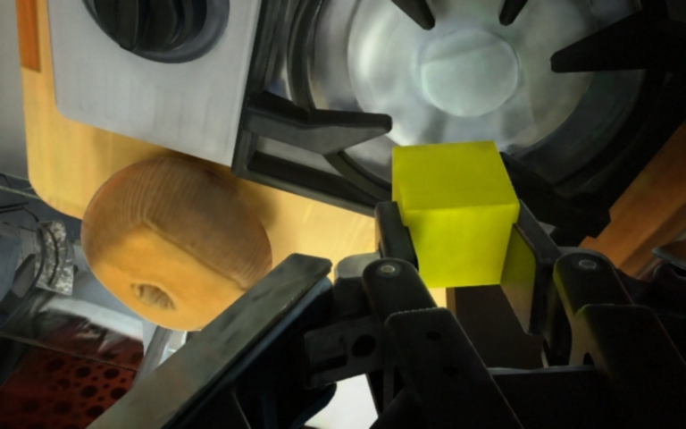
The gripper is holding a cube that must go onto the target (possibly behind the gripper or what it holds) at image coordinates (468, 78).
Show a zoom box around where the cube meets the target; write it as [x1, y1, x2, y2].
[260, 0, 630, 370]
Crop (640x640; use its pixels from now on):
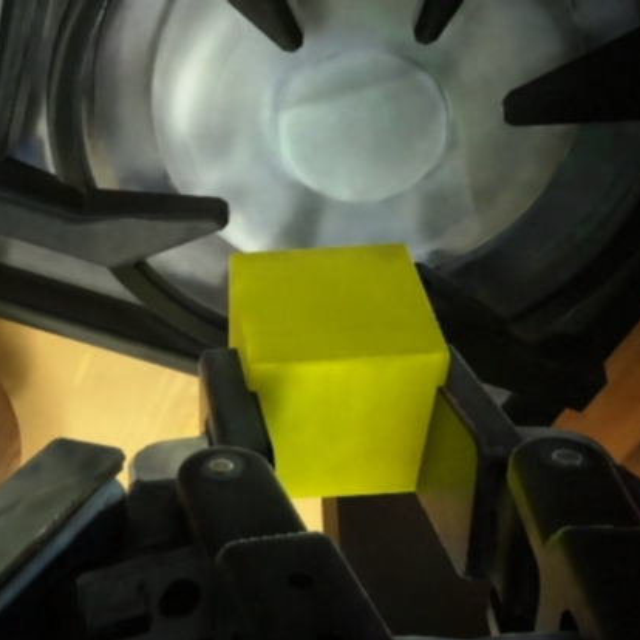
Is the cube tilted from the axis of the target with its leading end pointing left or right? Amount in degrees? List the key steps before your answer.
Leading end at (312, 315)
20 mm back along its center line: (332, 393)
If it were straight, that would be at (310, 397)
The difference has a component of 21.5 px right
At about 6.36 px/mm, that's 21.5 / 6.36 = 3.4 mm
Its rear end leans asin(3.4 / 20) = 10° that way, so its leading end points left
Answer: 10° left
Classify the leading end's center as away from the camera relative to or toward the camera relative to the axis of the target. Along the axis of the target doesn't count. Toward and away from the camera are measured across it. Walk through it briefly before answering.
Leading end at (312, 315), target at (361, 136)
Gap along the axis ≈ 30.6 mm
Pushed straight on, it lands at (314, 214)
Its miss has a component of 75.8 px away from the camera
Scale that way ≈ 4.53 px/mm
Offset = 75.8 / 4.53 = 16.7 mm
Answer: away
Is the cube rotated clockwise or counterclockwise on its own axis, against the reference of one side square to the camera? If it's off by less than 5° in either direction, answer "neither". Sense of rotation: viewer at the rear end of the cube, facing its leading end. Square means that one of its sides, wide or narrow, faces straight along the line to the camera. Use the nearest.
clockwise
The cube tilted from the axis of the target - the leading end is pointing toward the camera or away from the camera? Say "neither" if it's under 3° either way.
neither
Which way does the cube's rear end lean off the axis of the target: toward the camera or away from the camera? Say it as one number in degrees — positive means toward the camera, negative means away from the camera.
1
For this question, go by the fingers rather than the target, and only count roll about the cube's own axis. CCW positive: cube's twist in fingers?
+2°
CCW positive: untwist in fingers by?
-2°
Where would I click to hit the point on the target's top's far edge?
(360, 204)
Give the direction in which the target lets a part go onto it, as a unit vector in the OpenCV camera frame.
[0.13, -0.69, 0.72]
